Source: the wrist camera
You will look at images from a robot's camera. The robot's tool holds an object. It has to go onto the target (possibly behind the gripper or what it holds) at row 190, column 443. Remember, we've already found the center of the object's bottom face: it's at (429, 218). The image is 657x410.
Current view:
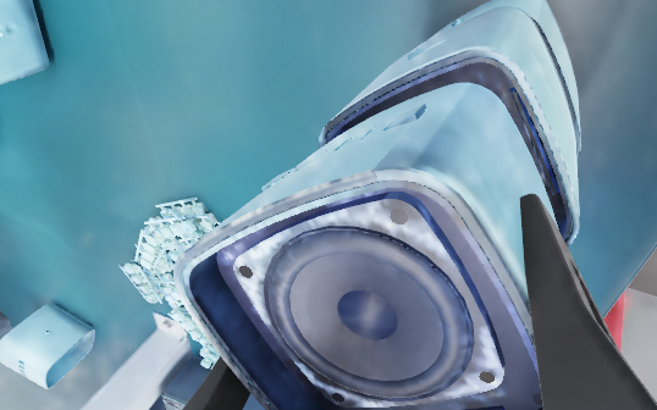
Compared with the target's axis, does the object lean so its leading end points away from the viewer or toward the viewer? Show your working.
If it were straight, the object would be seen about 36° from end-on
It's seen about 31° from end-on
Its tail end leans 36 - 31 = 5° toward the viewer, so its leading end points away from the viewer
Final answer: Away
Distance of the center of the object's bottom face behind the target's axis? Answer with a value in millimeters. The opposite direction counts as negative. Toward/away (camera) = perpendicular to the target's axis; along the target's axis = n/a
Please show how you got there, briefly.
Leading end at (429, 218), target at (443, 190)
Gap along the axis ≈ 5.6 mm
Pushed straight on, it lands at (433, 209)
Its miss has a component of 20.8 px away from the viewer
Scale that way ≈ 2.52 px/mm
Offset = 20.8 / 2.52 = 8.3 mm
Final answer: 8.3
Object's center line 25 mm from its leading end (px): (409, 258)
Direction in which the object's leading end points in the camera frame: [0.29, -0.50, 0.81]
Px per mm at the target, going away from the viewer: 2.6
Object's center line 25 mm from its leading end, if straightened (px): (408, 266)
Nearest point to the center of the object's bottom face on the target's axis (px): (439, 199)
